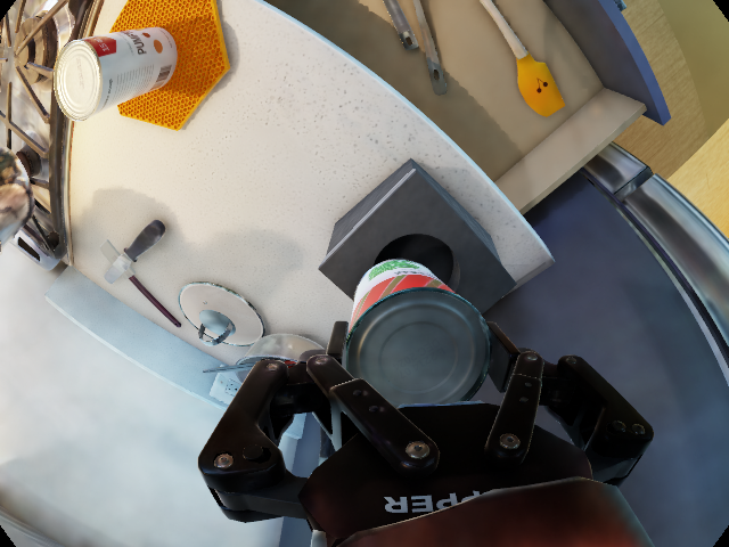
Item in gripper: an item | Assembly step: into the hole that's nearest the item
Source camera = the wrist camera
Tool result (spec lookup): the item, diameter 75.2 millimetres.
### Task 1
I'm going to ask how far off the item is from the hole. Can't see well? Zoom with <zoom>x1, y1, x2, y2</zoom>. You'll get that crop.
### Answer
<zoom>230, 170, 530, 470</zoom>
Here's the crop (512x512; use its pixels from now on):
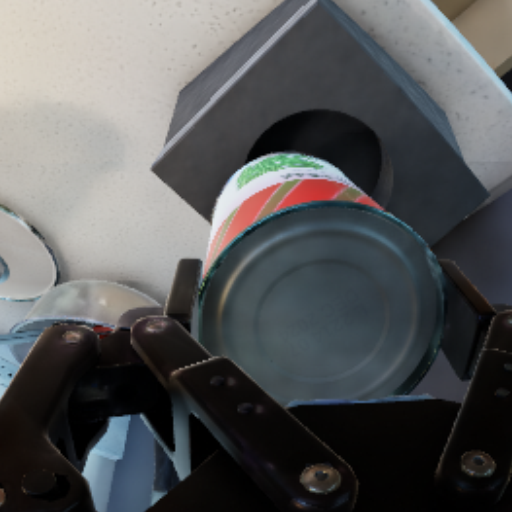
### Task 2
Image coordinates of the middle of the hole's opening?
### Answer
(318, 184)
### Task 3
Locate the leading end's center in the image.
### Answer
(288, 227)
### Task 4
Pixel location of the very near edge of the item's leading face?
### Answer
(275, 152)
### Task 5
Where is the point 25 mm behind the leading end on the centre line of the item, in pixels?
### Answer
(293, 242)
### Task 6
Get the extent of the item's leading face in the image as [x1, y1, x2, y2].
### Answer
[210, 151, 362, 298]
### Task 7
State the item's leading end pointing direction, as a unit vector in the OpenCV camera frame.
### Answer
[0.01, -0.17, 0.99]
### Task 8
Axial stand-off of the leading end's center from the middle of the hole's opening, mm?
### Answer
Can't tell exactly at this size: probably 8 to 36 mm. A closer look would settle it.
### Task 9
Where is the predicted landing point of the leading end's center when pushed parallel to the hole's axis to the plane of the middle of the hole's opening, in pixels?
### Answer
(286, 206)
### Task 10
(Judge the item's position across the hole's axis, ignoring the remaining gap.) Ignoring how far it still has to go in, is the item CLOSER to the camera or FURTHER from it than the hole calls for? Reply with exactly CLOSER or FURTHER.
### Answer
FURTHER
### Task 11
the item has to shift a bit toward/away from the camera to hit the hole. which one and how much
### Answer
toward, 10.2 mm
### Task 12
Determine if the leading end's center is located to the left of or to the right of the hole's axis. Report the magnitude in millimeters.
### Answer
left, 18.2 mm
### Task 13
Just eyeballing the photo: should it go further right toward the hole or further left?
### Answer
It should go further right.
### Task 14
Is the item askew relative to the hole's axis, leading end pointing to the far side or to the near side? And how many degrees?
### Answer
far side, 10°
